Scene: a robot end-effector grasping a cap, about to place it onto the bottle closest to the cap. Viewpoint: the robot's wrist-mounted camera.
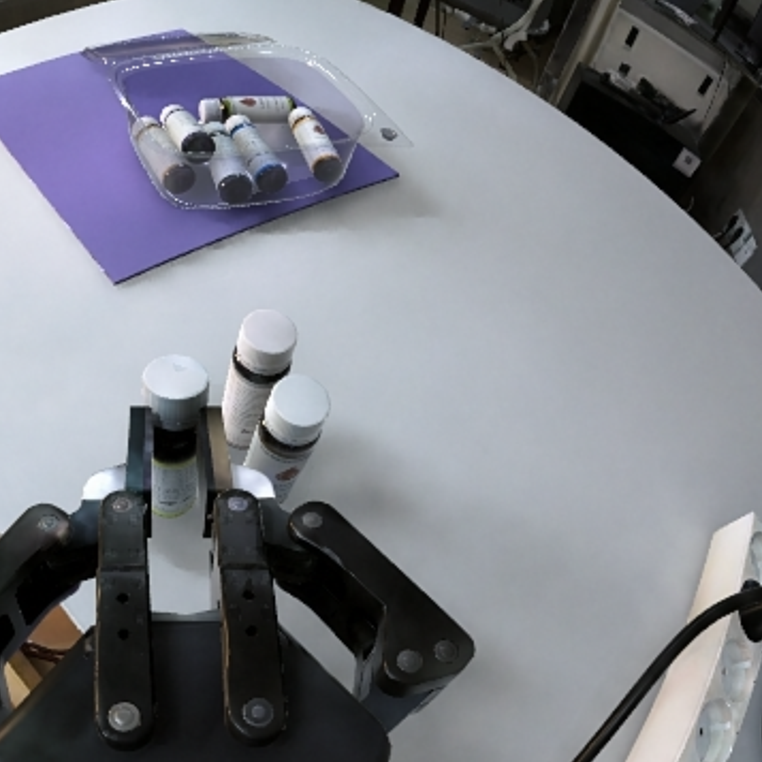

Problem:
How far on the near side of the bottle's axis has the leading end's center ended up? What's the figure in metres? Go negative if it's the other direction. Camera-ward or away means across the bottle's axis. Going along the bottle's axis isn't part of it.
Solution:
-0.0004
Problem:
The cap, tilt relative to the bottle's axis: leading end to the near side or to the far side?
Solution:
near side
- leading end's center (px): [174, 407]
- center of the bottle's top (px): [173, 419]
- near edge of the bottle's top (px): [172, 441]
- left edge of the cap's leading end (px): [142, 405]
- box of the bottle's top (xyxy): [149, 399, 196, 441]
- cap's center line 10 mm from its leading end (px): [175, 384]
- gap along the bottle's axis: 0.0081 m
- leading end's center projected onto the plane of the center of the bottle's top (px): [174, 419]
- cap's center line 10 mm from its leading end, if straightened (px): [175, 390]
